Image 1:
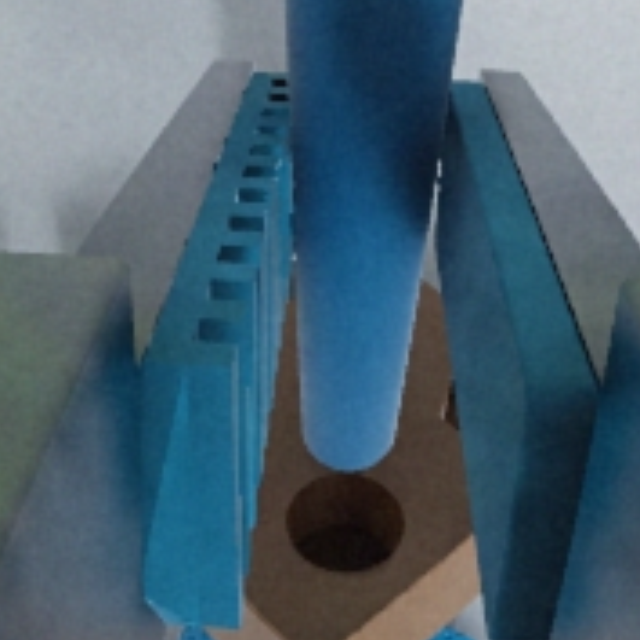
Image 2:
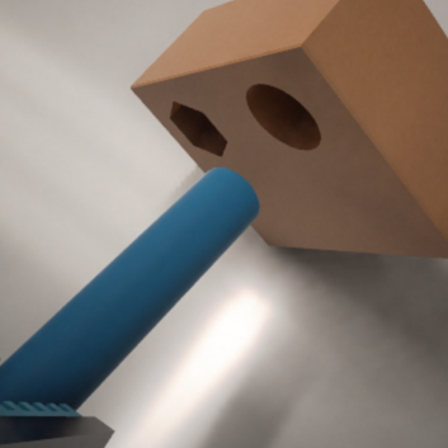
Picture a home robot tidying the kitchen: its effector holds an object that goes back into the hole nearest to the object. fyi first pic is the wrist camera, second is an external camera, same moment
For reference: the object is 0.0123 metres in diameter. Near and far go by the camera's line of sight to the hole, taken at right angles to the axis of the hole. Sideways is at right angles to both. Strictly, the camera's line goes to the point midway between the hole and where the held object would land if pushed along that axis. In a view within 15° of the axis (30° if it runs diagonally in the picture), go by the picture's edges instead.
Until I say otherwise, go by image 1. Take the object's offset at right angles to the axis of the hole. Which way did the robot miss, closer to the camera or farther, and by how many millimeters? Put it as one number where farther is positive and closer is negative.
+4.1 mm
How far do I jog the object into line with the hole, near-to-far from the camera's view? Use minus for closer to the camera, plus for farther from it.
-4.1 mm
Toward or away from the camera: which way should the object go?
Toward the camera
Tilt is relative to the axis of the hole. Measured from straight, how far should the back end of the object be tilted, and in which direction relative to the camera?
15°, away from the camera
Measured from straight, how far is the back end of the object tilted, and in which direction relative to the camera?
15°, toward the camera
